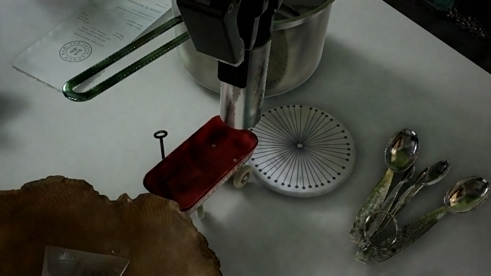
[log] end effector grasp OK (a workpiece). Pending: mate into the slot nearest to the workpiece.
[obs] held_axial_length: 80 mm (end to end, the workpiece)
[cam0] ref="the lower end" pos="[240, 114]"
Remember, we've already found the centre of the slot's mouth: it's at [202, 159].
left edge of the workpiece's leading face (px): [219, 113]
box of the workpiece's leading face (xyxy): [219, 99, 261, 129]
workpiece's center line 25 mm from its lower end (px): [242, 91]
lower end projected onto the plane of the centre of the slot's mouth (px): [239, 144]
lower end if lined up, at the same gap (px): [201, 128]
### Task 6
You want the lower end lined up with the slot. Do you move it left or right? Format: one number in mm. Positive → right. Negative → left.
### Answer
-30
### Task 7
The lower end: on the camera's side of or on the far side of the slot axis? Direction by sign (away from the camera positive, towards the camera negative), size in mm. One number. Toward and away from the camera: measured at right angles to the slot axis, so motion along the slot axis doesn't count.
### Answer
15
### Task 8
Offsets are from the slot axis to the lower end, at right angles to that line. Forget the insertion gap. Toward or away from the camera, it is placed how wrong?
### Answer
Too far away from the camera
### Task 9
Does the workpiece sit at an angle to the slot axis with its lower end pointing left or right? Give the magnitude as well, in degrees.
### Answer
left, 2 deg
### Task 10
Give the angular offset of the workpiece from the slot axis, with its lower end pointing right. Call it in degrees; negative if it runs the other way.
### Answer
-2
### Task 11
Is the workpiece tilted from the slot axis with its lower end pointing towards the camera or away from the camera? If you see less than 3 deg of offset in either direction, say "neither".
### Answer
neither
